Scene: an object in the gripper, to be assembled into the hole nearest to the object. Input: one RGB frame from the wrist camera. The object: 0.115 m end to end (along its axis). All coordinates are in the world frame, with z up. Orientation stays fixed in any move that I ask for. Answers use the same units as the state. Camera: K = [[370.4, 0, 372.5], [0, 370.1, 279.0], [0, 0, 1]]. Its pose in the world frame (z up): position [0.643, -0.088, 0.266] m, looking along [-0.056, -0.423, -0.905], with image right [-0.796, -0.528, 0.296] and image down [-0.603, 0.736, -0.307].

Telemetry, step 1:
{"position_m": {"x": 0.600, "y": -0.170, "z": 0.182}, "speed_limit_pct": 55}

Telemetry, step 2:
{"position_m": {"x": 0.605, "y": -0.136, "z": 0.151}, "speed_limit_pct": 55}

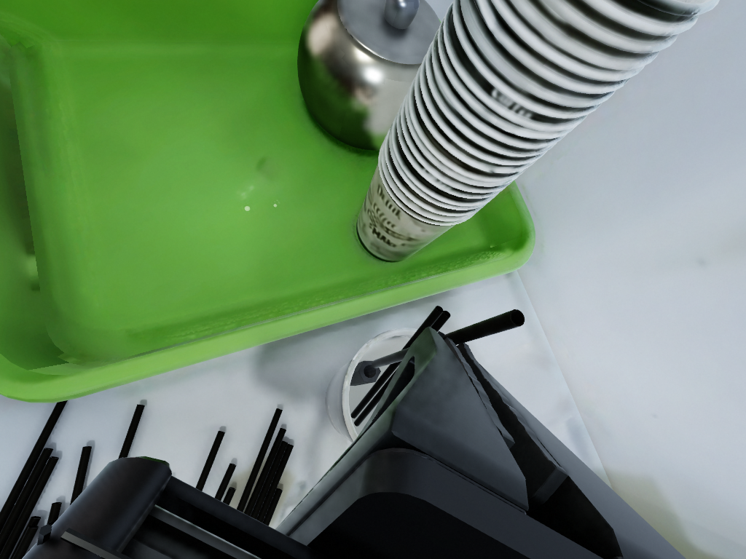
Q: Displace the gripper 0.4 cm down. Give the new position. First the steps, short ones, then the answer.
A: Now at {"x": 0.605, "y": -0.136, "z": 0.151}
Move by {"x": 0.000, "y": 0.000, "z": -0.004}
x: 0.605 + 0.000 = 0.605
y: -0.136 + 0.000 = -0.136
z: 0.151 - 0.004 = 0.147
Answer: {"x": 0.605, "y": -0.136, "z": 0.147}
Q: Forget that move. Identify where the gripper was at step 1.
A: {"x": 0.600, "y": -0.170, "z": 0.182}
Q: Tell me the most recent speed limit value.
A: 55%
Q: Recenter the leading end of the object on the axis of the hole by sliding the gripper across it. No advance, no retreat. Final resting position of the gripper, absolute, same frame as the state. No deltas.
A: {"x": 0.601, "y": -0.137, "z": 0.151}
